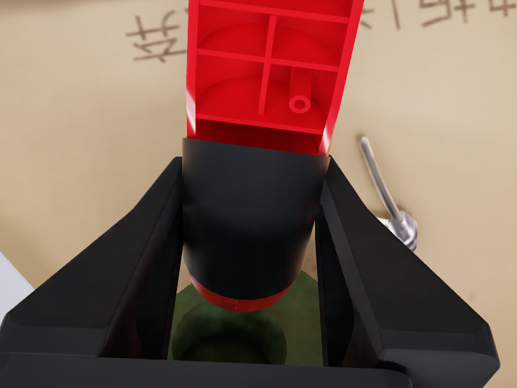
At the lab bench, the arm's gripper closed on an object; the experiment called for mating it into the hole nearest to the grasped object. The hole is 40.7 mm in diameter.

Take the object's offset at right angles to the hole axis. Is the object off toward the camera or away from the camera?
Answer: away from the camera
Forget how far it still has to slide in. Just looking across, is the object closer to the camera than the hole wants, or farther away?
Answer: farther away
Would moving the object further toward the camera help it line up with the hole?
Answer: Yes
